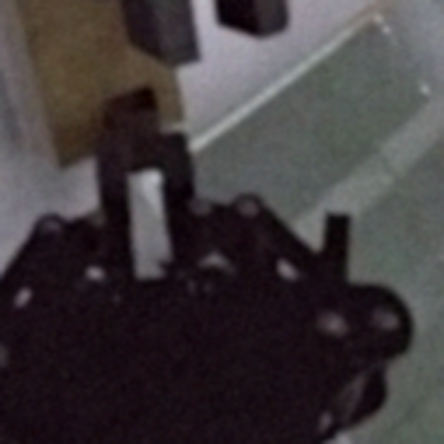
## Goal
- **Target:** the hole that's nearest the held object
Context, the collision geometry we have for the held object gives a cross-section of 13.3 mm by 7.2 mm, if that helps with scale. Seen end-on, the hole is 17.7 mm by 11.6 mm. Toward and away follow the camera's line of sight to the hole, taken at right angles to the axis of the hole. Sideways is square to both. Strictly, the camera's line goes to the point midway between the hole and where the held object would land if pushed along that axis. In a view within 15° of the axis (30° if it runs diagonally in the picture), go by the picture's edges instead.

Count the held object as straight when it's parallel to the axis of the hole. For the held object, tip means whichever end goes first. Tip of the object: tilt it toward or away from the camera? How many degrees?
Toward, 16°

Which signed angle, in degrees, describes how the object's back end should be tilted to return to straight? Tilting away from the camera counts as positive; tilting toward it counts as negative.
+16°

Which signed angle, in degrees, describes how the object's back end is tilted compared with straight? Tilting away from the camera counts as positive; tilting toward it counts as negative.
-16°

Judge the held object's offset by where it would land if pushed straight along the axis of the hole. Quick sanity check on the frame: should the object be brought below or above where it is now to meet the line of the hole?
Above

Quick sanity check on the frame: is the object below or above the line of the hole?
Below

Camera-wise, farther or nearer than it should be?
Nearer

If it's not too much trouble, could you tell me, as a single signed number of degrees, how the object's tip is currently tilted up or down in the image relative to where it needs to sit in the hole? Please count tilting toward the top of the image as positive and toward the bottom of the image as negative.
+22°

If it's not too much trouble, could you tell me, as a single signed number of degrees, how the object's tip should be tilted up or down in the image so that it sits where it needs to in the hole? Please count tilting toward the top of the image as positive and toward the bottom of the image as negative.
-22°
